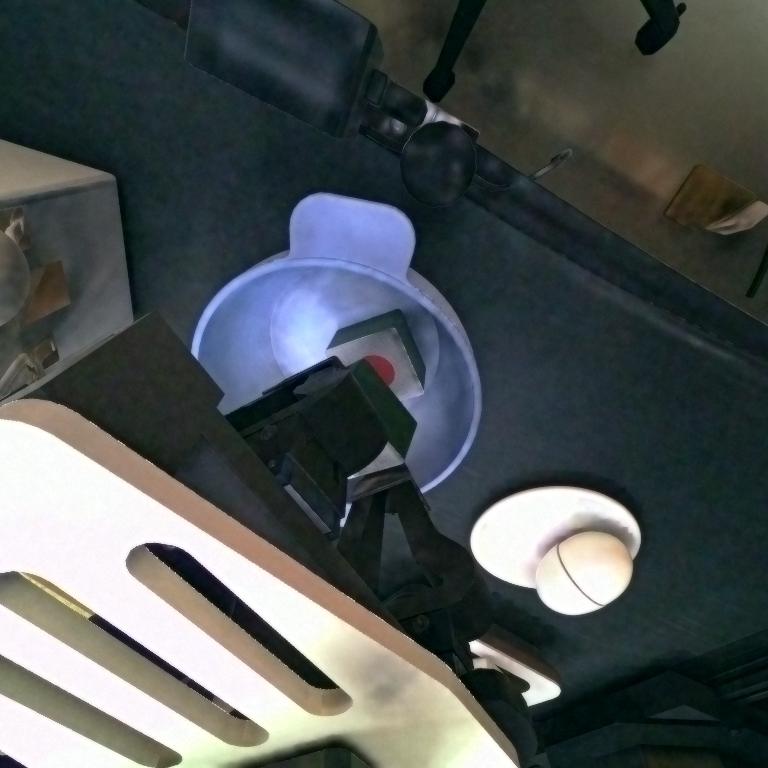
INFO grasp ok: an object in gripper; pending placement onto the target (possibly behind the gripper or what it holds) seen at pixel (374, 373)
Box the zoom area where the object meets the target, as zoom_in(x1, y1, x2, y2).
zoom_in(260, 320, 450, 510)
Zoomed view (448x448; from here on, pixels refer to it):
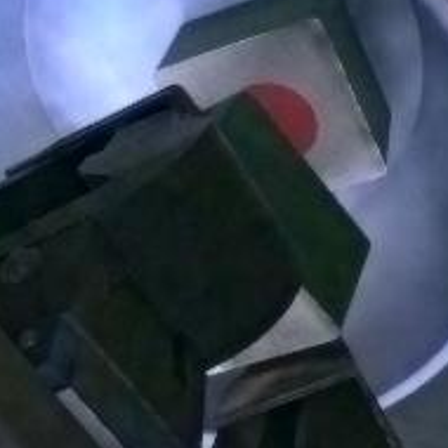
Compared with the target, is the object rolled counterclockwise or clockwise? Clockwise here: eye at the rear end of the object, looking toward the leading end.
Counterclockwise
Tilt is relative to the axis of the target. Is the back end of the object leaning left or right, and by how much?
Left, 7.3°
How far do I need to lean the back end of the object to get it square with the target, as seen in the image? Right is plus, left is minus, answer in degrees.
7.3°
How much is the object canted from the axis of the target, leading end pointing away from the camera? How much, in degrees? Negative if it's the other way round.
-7.9
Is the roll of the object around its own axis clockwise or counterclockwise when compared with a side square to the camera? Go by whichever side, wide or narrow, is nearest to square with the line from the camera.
Clockwise
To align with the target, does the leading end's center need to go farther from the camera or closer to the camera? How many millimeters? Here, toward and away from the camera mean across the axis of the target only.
4 mm closer
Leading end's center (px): (239,200)
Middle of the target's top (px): (270,126)
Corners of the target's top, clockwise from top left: (146,73), (318,15), (390,177), (228,221)
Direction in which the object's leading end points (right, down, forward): [0.30, -0.60, 0.75]
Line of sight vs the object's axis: 45.9°
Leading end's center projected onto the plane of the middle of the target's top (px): (258,141)
